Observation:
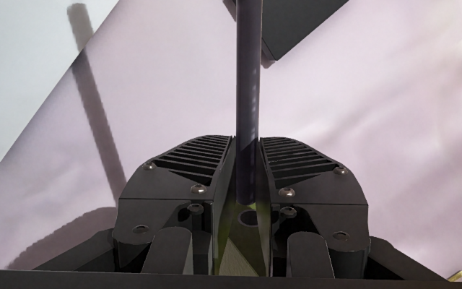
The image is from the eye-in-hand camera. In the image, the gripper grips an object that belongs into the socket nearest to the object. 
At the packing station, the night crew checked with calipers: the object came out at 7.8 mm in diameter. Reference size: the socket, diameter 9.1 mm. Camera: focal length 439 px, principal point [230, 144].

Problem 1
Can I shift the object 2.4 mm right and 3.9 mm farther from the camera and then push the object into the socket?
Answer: No. That move goes the wrong way. Move the object 2.4 mm right and 3.9 mm closer to the camera. Then guide it straight in.

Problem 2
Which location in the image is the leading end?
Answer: [246, 200]

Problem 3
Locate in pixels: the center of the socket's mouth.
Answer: [252, 217]

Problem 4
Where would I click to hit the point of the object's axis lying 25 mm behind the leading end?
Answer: [247, 142]

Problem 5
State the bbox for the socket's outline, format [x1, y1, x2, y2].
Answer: [240, 210, 264, 225]

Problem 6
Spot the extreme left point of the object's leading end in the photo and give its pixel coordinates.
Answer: [235, 200]

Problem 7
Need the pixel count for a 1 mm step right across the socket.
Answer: 2.6

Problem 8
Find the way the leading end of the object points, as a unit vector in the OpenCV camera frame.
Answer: [0.00, 0.89, 0.45]

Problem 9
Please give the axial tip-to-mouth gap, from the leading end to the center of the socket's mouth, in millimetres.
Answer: 5.0

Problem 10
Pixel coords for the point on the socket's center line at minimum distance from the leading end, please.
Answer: [252, 207]

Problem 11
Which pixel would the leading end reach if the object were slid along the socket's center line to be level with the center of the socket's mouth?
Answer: [246, 211]

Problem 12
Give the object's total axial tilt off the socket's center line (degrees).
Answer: 1
